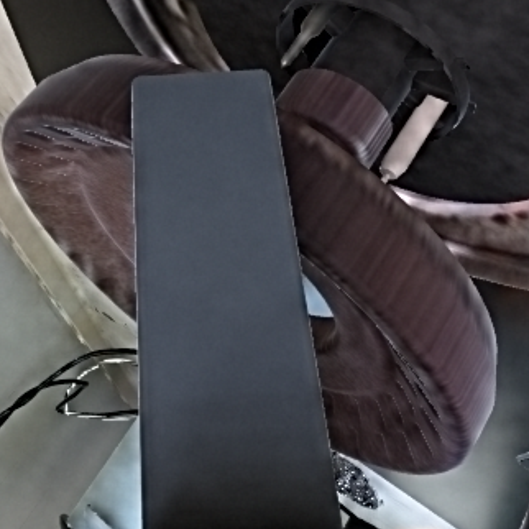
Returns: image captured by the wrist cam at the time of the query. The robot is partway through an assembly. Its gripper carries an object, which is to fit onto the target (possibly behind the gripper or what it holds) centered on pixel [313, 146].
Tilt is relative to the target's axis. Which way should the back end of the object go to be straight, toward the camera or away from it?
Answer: Away from the camera, by 4°.
